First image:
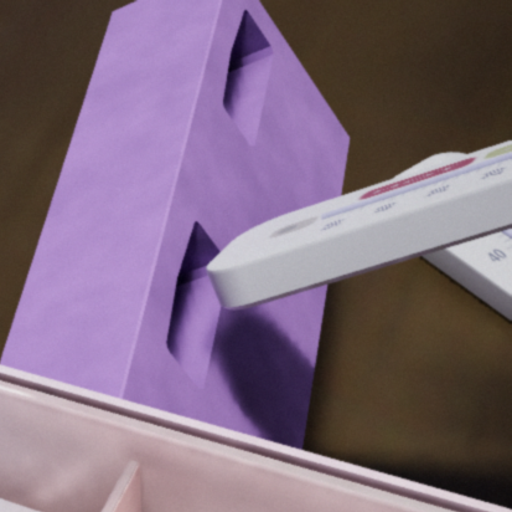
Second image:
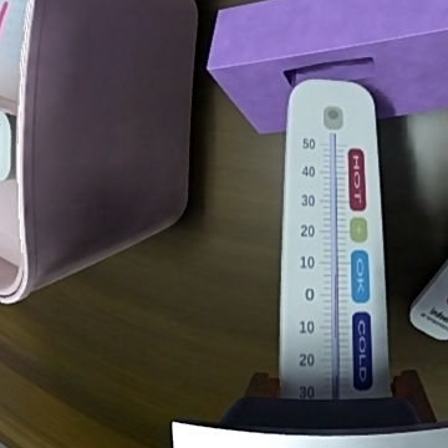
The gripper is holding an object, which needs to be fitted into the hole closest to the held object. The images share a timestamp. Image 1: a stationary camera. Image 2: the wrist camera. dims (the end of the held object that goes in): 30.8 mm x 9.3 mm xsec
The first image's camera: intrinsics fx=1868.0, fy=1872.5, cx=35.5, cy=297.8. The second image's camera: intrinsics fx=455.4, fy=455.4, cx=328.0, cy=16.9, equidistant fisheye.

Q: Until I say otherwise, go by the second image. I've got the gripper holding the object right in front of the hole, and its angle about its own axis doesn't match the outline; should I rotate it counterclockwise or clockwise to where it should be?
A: Rotate it 24° counterclockwise.
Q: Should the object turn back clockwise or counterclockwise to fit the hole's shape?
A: counterclockwise
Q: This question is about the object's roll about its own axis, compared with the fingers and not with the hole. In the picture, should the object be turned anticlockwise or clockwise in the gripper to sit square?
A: anticlockwise
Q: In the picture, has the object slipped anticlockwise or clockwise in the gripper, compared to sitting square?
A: clockwise
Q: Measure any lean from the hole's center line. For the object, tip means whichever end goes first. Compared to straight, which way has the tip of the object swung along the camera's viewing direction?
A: Toward the camera
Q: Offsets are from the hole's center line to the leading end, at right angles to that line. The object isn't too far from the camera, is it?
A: No, it isn't.
